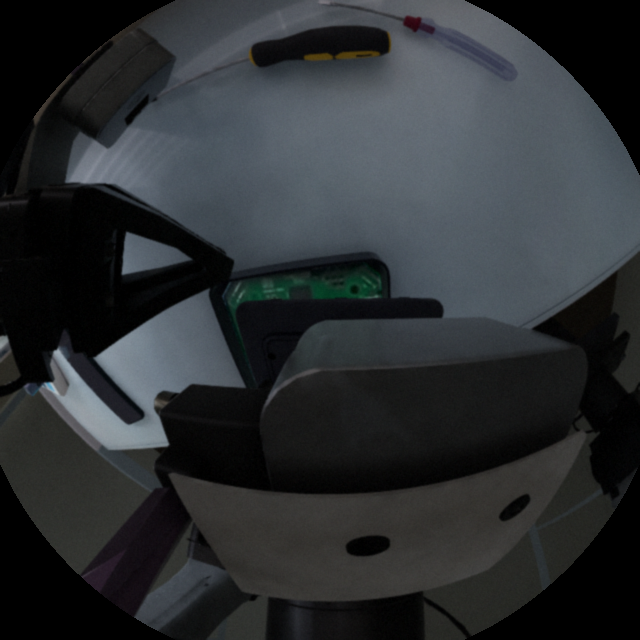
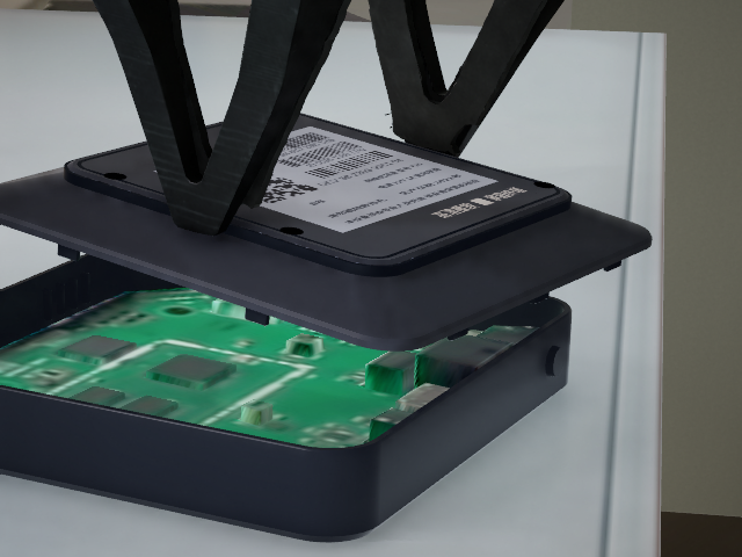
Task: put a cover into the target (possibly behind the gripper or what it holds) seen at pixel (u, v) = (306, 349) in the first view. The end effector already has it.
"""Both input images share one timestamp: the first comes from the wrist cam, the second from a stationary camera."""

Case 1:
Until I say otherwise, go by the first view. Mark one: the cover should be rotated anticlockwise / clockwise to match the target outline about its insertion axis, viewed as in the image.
anticlockwise

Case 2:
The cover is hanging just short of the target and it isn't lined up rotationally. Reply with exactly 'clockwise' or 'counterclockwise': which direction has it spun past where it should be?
clockwise

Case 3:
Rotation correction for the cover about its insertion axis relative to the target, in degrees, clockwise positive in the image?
-7

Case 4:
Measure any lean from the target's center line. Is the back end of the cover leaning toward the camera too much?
No

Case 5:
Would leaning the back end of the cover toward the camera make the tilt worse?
No

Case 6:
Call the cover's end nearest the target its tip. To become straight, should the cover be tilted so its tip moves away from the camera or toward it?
It should be tilted so its tip moves away from the camera.

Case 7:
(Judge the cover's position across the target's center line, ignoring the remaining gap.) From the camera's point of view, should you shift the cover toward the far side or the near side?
The near side

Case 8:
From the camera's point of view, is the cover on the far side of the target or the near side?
The far side

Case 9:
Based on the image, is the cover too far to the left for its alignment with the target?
No

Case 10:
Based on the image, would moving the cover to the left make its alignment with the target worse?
No
